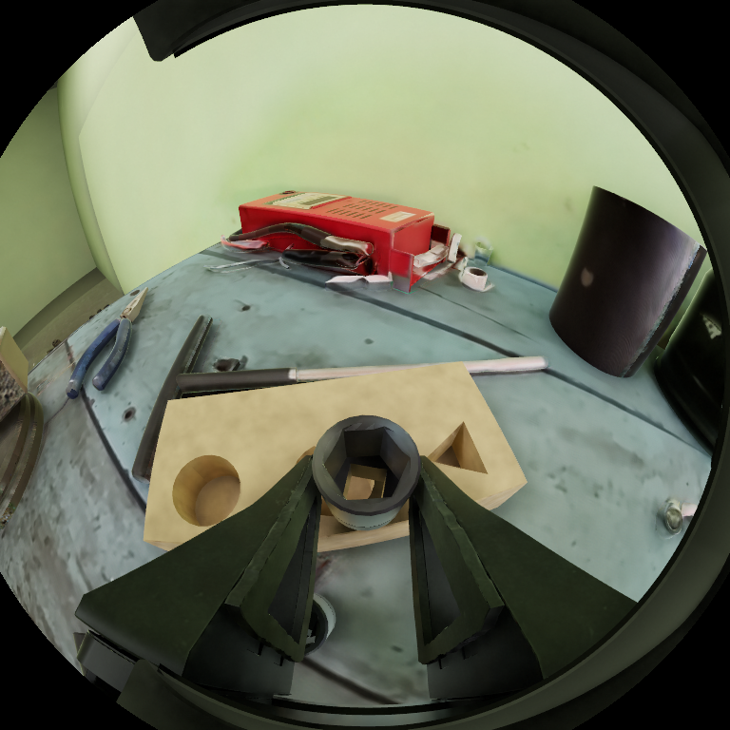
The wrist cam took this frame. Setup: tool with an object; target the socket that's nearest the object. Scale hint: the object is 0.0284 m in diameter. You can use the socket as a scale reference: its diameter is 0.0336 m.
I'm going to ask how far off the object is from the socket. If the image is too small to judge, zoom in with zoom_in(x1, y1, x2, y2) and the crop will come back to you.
zoom_in(270, 410, 510, 650)
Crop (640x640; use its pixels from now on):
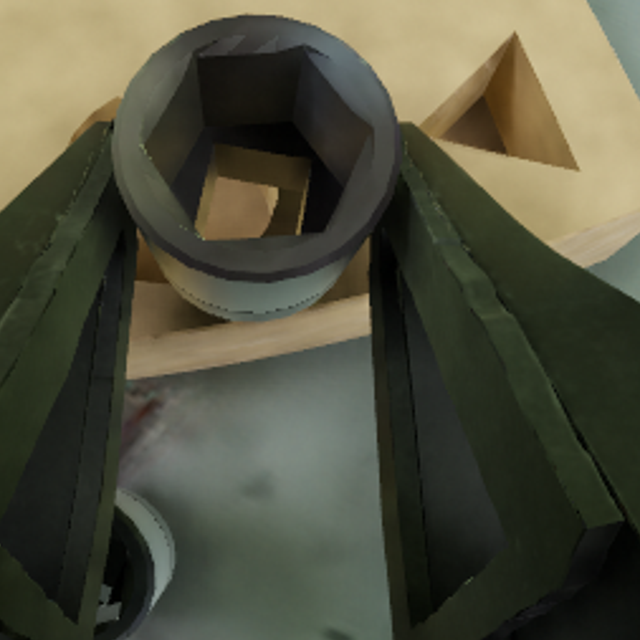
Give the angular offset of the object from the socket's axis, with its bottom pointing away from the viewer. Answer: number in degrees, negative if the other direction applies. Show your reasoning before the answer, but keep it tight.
If it were straight, the object would be seen about 19° from end-on
It's seen about 13° from end-on
Its top leans 19 - 13 = 6° toward the viewer, so its bottom points away from the viewer
=> 6
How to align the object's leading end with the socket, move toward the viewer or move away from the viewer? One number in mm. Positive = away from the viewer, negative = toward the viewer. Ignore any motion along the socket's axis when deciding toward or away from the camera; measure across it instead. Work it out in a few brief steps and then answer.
Bottom at [252, 225], socket at [167, 178]
Gap along the axis ≈ 4.3 mm
Pushed straight in, it lands at [251, 235]
Its miss has a component of 62.0 px toward the viewer
Scale that way ≈ 6.11 px/mm
Offset = 62.0 / 6.11 = 10.1 mm
=> 10.1
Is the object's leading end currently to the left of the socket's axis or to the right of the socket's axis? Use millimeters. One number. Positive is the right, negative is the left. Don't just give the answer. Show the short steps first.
Bottom at [252, 225], socket at [167, 178]
Gap along the axis ≈ 4.3 mm
Pushed straight in, it lands at [251, 235]
Its miss has a component of 79.4 px to the right
Scale that way ≈ 6.72 px/mm
Offset = 79.4 / 6.72 = 11.8 mm
=> 11.8
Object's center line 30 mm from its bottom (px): [255, 162]
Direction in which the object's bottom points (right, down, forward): [-0.01, 0.63, 0.78]
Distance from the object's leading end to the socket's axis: 15.6 mm
